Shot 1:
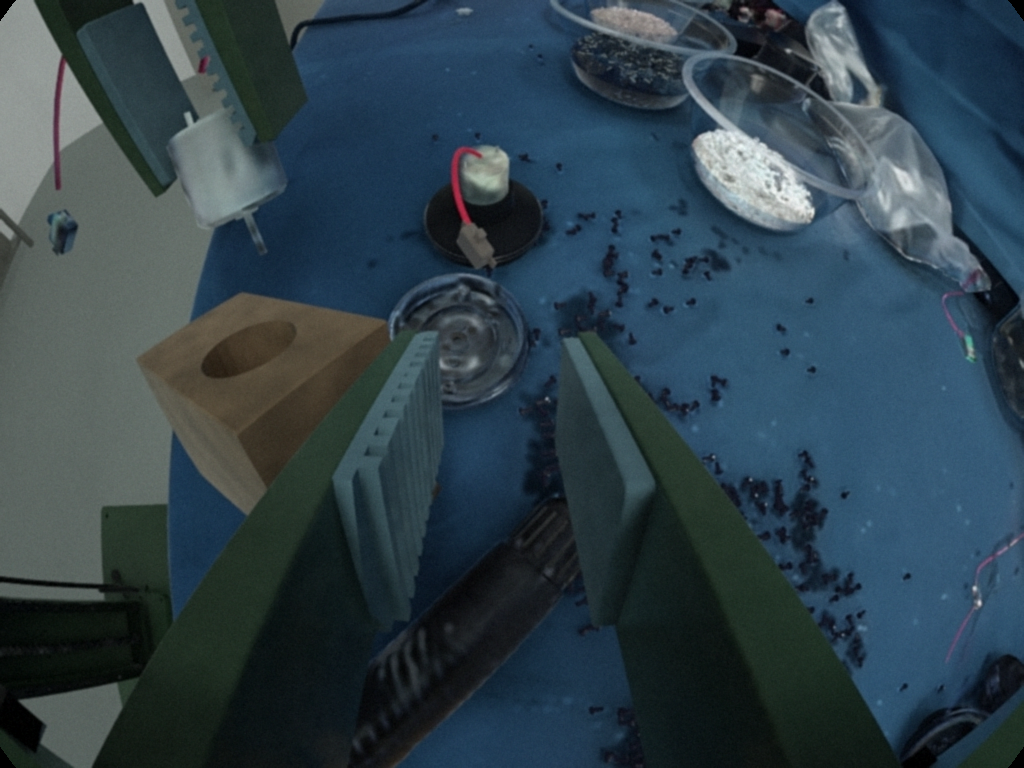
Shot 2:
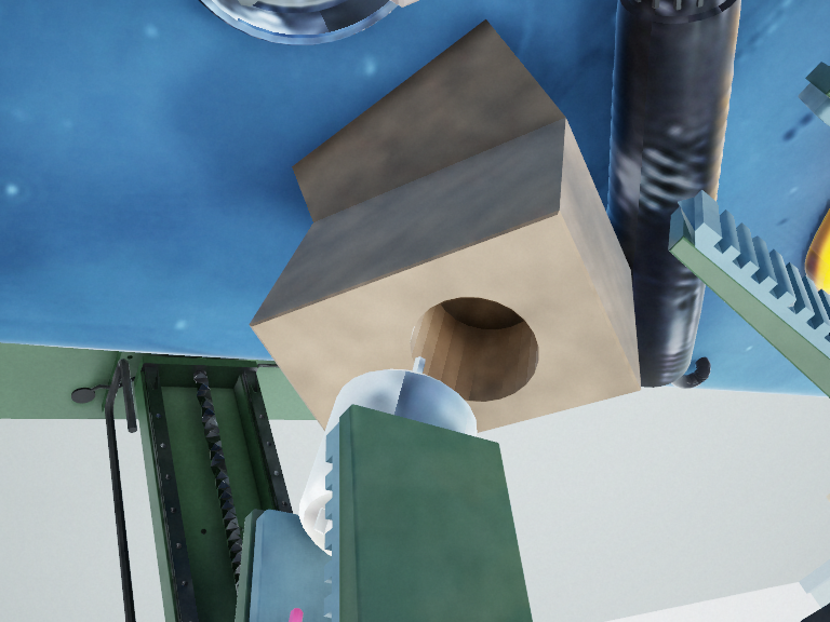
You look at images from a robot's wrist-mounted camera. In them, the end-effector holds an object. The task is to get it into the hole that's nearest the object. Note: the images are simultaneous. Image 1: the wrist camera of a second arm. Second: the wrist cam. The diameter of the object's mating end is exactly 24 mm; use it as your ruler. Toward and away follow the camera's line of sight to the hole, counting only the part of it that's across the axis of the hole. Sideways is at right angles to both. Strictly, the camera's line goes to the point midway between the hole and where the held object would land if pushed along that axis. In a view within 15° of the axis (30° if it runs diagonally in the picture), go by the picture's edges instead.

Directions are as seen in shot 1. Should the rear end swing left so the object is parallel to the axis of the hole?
no
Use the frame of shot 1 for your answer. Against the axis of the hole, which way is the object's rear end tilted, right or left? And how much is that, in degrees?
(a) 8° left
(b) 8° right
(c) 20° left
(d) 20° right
a
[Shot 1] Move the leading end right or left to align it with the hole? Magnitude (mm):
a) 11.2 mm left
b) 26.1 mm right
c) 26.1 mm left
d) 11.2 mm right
a
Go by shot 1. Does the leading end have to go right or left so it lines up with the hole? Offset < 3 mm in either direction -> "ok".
left
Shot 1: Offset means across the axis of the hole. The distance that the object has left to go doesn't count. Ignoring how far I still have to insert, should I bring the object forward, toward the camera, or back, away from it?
I should bring it forward.
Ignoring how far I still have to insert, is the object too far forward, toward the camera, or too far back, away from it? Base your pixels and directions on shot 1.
It's too far back.
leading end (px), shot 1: (263, 253)
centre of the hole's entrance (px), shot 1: (247, 346)
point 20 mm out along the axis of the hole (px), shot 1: (221, 272)
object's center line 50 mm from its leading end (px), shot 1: (196, 68)
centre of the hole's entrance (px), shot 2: (473, 351)
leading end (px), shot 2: (420, 360)
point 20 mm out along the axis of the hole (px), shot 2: (460, 415)
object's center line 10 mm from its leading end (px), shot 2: (409, 402)
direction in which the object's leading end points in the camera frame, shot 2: [0.18, -0.66, 0.73]
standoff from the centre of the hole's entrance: 19.0 mm
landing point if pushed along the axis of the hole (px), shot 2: (437, 303)
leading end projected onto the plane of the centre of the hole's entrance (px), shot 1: (283, 320)
